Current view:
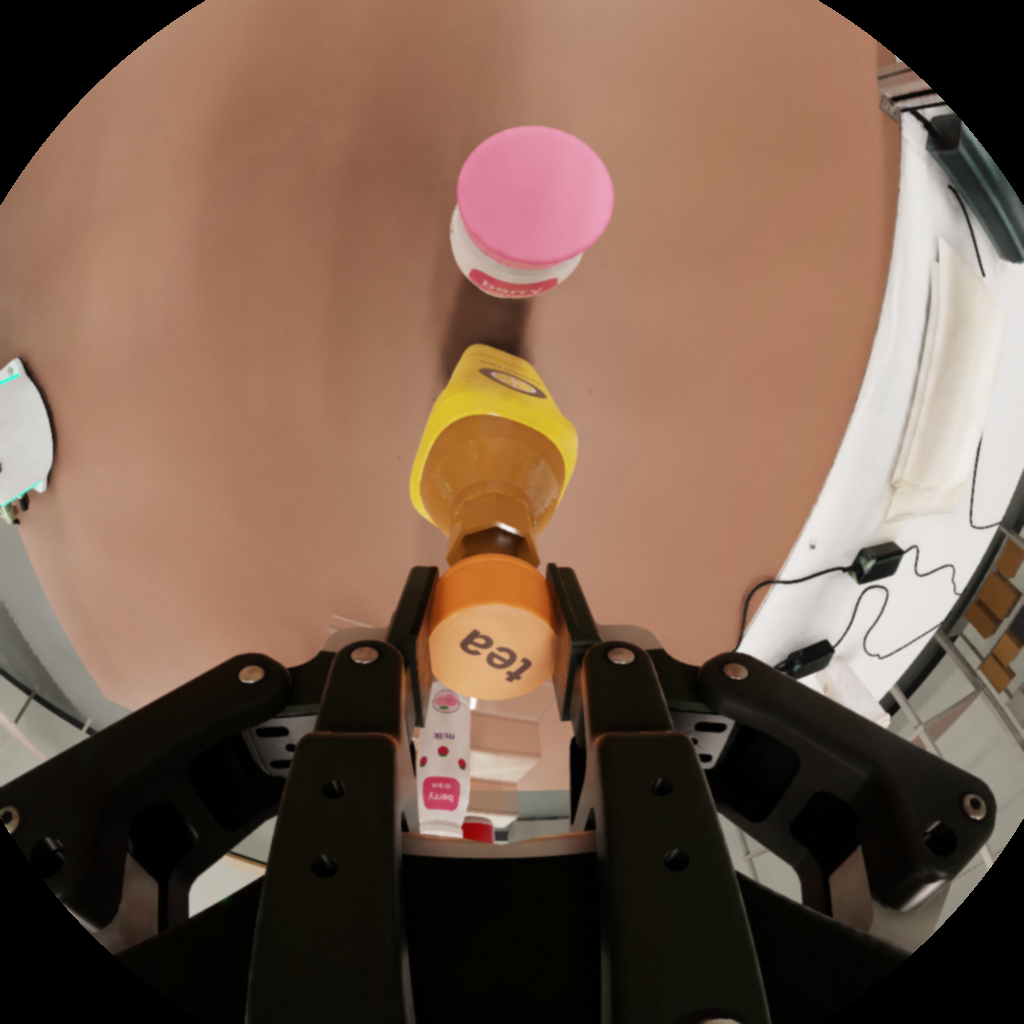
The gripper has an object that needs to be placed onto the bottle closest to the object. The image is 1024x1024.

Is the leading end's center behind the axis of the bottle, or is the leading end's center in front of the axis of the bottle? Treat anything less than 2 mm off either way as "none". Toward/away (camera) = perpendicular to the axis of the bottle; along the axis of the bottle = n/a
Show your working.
Leading end at (492, 602), bottle at (493, 561)
Gap along the axis ≈ 10.3 mm
Pushed straight on, it lands at (491, 577)
Its miss has a component of 16.3 px away from the viewer
Scale that way ≈ 2.83 px/mm
Offset = 16.3 / 2.83 = 5.8 mm
Answer: behind

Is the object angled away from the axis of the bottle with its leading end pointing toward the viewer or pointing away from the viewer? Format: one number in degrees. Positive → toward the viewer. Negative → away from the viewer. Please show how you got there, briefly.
If it were straight, the object would be seen about 42° from end-on
It's seen about 37° from end-on
Its rear end leans 42 - 37 = 5° toward the viewer, so its leading end points away from the viewer
Answer: -5
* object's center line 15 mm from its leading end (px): (492, 640)
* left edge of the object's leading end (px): (433, 602)
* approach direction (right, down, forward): [-0.05, -0.50, 0.87]
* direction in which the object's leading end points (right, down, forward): [-0.05, -0.41, 0.91]
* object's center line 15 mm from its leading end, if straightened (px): (493, 644)
